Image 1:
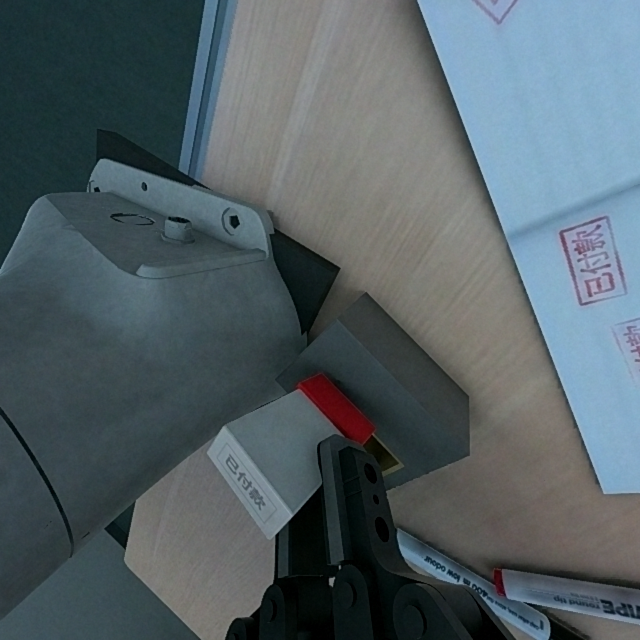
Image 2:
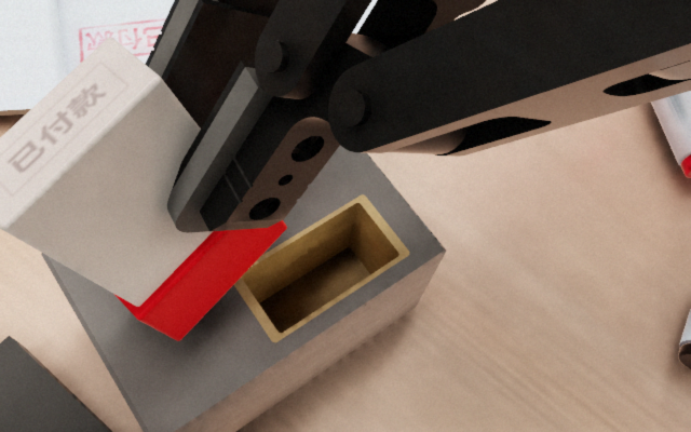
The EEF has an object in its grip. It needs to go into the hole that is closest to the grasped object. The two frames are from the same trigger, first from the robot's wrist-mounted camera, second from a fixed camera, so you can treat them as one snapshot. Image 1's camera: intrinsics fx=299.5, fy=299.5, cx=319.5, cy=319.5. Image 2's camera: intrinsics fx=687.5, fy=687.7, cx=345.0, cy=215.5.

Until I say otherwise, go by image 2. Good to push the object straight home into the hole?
Not yet. Swing the object's back end 16.1° to the right, pivoting on its leading end. Twist it 10.7° clockwise, as seen from its back end. Move the object 27.9 mm to the right and 1.1 mm away from the viewer. Then slide it straight in.
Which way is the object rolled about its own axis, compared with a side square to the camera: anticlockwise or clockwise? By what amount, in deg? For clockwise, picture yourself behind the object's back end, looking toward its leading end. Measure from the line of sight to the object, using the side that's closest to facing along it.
Clockwise, 2.1°
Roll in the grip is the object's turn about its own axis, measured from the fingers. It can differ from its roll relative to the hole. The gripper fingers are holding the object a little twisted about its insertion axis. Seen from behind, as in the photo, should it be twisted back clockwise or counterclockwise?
Clockwise
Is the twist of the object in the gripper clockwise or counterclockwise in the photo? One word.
counterclockwise
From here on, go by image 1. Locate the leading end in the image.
x=338, y=411
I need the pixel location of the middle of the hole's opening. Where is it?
x=361, y=443
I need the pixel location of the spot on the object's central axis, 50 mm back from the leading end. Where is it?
x=276, y=457
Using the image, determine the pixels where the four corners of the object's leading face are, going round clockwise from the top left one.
x=321, y=372, x=377, y=428, x=355, y=451, x=303, y=396
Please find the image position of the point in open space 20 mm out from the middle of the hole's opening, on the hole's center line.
x=349, y=471
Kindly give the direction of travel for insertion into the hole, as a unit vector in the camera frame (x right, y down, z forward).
[0.42, -0.34, 0.84]
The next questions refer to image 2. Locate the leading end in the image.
x=211, y=261
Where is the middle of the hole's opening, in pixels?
x=321, y=264
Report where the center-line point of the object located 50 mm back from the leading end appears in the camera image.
x=108, y=171
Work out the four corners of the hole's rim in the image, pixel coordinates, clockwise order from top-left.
x=239, y=274, x=358, y=201, x=400, y=255, x=279, y=334
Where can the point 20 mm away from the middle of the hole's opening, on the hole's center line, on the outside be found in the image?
x=325, y=234
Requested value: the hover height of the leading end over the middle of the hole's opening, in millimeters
10.3 mm
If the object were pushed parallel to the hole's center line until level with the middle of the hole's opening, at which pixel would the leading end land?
x=215, y=276
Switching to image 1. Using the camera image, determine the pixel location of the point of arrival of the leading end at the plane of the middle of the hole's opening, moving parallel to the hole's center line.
x=345, y=399
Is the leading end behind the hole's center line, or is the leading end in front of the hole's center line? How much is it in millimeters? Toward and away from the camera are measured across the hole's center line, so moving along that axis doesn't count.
In front, 21.0 mm
